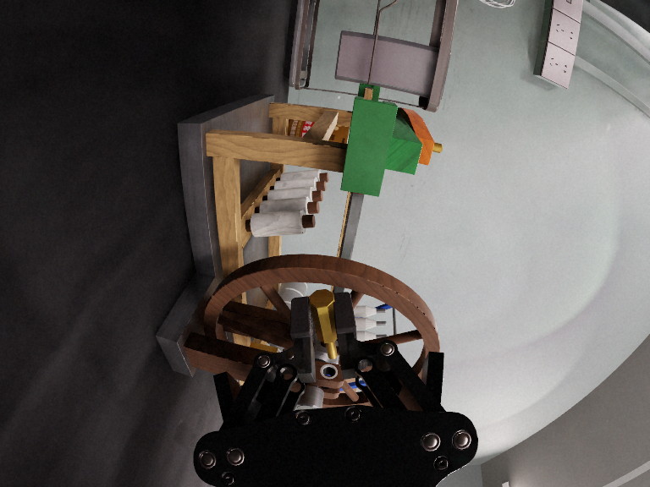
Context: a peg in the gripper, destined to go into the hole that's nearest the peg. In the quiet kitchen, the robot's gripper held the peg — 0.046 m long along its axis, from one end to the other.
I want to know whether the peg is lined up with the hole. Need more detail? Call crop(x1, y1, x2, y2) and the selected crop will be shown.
crop(290, 300, 390, 400)
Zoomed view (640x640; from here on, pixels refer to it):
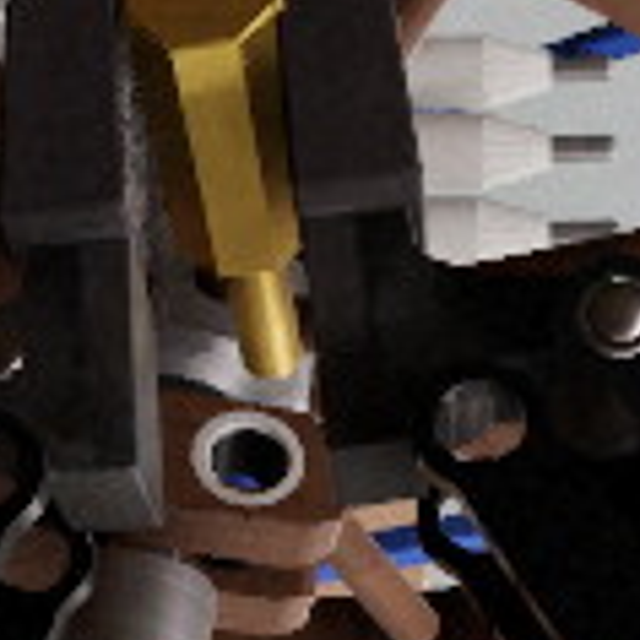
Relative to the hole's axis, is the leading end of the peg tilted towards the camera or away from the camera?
Away
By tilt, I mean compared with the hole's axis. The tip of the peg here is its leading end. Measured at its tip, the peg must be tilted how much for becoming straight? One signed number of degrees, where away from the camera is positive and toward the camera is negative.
-5°
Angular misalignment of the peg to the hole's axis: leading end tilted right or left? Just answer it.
Right
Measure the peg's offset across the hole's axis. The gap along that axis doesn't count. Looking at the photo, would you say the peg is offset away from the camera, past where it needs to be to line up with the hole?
Yes
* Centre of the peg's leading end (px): (271, 358)
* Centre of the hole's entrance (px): (248, 458)
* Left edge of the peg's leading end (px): (241, 355)
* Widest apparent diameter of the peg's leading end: 62 px
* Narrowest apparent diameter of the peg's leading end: 51 px
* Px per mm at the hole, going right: 12.5
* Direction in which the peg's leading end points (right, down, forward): [0.12, 0.79, 0.60]
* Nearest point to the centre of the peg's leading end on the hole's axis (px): (253, 434)
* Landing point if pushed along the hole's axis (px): (266, 383)
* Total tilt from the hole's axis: 12°
